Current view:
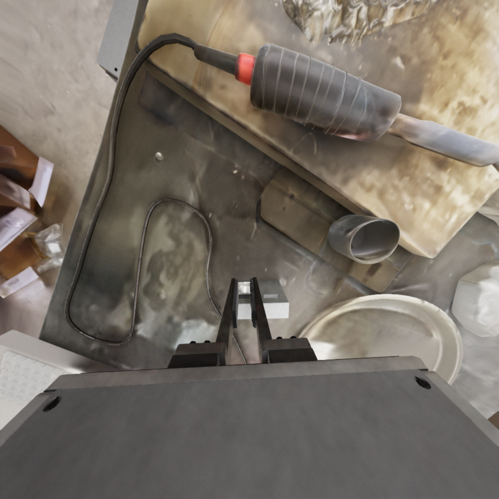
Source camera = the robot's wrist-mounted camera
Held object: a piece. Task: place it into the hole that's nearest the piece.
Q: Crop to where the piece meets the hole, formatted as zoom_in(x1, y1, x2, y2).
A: zoom_in(210, 260, 310, 360)
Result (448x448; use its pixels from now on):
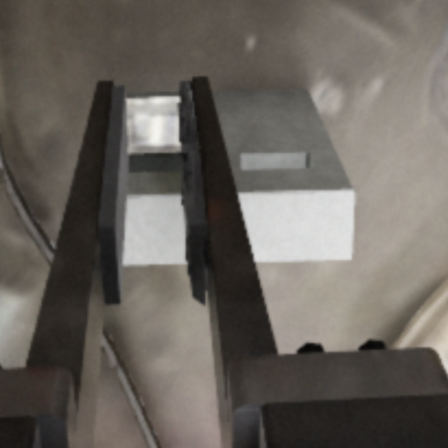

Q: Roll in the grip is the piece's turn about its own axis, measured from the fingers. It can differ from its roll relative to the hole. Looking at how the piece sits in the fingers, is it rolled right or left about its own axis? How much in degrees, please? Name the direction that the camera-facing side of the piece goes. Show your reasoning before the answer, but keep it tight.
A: Across its leading end, its midline runs from (123, 152) to (187, 150)
Square in the fingers, that would run from (123, 152) to (187, 150)
So it's rolled about 0°
Answer: 0°

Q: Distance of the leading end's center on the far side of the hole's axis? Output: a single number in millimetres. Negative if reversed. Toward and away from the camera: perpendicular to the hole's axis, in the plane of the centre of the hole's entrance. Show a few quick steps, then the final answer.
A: Leading end at (155, 151), hole at (158, 163)
Gap along the axis ≈ 7.3 mm
Pushed straight in, it lands at (156, 177)
Its miss has a component of 13.8 px towards the camera
Scale that way ≈ 2.2 px/mm
Offset = 13.8 / 2.2 = 6.3 mm
Answer: -6.3

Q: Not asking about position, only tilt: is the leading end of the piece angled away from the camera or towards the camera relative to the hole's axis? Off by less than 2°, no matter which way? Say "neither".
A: towards

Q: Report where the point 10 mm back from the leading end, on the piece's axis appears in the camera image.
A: (153, 110)

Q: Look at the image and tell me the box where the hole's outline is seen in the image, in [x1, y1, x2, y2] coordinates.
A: [120, 155, 194, 172]

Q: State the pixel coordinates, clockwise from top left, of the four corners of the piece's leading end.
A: (123, 151), (187, 148), (187, 151), (122, 154)

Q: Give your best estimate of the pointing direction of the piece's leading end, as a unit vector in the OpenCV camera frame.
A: [0.04, 0.99, -0.11]

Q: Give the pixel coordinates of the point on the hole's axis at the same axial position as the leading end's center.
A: (157, 138)
